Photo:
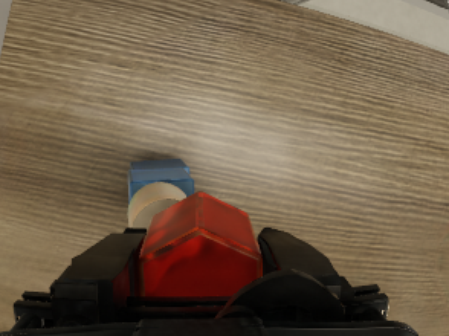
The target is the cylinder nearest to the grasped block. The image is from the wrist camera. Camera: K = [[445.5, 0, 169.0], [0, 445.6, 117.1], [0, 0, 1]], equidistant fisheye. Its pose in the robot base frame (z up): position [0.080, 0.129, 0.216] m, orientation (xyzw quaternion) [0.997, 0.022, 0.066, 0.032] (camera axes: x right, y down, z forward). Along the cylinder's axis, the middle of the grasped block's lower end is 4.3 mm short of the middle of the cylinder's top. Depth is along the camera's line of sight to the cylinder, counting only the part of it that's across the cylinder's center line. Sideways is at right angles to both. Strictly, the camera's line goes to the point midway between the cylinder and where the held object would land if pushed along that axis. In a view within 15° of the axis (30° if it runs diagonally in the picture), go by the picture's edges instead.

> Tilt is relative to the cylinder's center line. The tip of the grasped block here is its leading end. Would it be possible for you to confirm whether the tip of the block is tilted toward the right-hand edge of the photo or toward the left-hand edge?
It is tilted toward the right-hand edge.
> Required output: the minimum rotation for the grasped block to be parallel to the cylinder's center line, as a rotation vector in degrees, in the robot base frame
[-3, 11, 0]
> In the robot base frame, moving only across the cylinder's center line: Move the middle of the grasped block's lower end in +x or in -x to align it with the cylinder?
-x
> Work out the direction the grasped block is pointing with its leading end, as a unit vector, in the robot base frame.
[0.19, 0.06, -0.98]
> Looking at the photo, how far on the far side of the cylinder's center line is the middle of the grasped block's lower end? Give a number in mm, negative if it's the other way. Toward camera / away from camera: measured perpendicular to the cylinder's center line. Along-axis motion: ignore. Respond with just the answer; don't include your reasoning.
6.4
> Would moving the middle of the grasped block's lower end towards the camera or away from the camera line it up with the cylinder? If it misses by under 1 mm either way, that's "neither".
towards
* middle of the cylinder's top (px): (167, 233)
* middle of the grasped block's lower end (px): (200, 239)
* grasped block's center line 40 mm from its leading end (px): (200, 289)
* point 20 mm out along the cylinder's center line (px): (174, 252)
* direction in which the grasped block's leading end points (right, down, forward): [0.06, -0.12, 0.99]
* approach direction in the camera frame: [-0.13, -0.07, 0.99]
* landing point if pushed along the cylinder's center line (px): (197, 235)
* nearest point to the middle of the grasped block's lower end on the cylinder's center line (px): (169, 237)
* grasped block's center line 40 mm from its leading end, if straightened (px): (225, 282)
